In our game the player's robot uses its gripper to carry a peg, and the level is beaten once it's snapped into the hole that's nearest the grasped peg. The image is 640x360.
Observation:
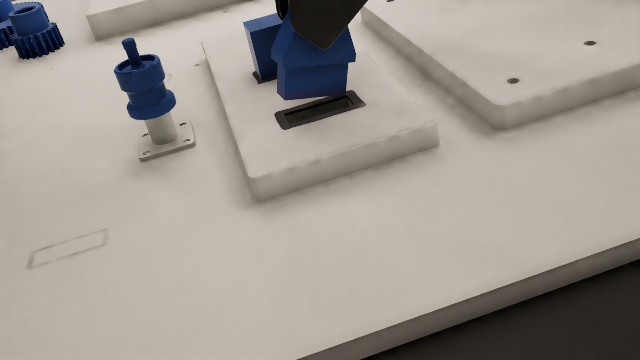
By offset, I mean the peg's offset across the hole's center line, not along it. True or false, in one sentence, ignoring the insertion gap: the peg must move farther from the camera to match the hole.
False, it must not move farther from the camera.

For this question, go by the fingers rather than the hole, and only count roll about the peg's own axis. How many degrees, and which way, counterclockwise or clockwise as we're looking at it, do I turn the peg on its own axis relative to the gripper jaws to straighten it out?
3 degrees clockwise

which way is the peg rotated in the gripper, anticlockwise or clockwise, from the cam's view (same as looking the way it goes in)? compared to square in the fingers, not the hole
anticlockwise

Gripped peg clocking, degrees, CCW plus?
+3°

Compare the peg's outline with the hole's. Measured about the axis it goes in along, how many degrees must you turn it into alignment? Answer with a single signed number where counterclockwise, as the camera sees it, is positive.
-8 degrees

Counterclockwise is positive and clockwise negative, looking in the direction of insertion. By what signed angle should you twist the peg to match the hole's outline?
-8°

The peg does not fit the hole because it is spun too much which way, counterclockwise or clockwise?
counterclockwise

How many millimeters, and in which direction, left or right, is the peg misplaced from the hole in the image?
1.0 mm, left

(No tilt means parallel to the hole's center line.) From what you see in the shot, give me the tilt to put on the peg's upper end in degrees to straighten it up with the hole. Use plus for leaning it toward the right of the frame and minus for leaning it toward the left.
-14°

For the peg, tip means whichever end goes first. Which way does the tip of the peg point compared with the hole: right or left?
Left

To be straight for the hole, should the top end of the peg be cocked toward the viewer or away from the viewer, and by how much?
Toward the viewer, 4°

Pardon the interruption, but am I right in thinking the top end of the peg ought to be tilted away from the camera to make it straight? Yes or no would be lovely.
No
